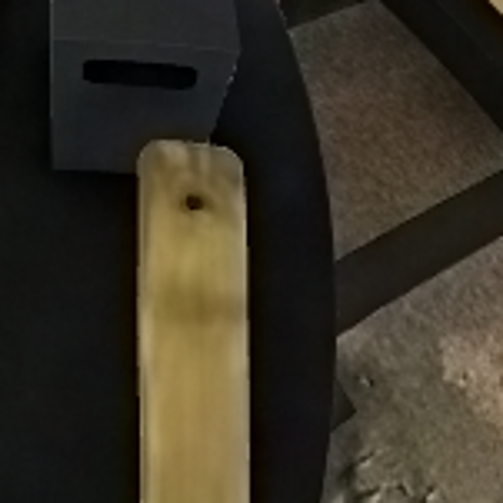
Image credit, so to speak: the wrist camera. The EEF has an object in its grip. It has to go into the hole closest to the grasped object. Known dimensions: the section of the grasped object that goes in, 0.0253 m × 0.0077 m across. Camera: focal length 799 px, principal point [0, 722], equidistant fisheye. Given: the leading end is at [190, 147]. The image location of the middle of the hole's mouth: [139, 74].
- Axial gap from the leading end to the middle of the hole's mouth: 20 mm
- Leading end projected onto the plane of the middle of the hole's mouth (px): [185, 85]
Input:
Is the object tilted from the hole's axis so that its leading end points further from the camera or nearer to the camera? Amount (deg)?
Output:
Further, 4 deg
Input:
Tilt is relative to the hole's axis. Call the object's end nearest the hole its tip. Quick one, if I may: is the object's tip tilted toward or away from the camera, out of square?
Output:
Away
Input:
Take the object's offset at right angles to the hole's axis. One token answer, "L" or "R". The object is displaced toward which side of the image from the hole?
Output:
R
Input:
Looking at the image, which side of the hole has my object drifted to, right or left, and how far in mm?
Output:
Right, 11 mm
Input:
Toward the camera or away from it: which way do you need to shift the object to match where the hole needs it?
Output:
Toward
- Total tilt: 4 deg
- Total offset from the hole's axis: 12 mm
